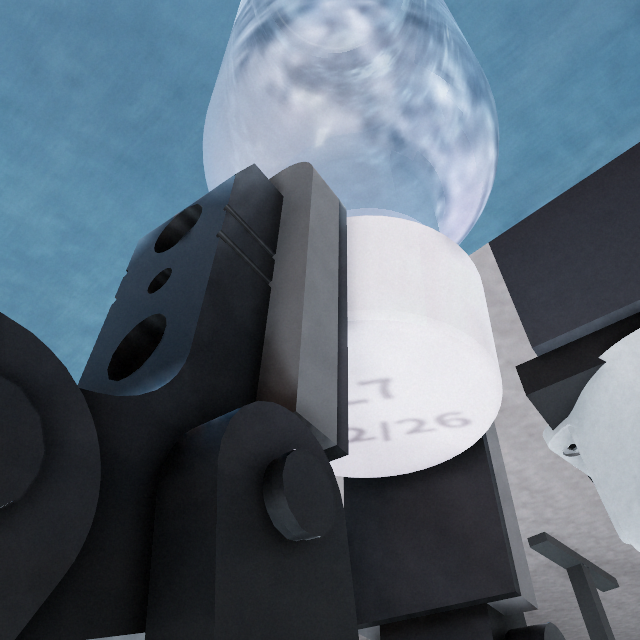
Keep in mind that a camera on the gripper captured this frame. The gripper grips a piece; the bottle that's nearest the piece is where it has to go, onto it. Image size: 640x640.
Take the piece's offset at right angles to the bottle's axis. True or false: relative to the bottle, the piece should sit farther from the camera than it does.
True
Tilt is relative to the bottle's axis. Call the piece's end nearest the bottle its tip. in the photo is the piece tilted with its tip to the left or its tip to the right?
right
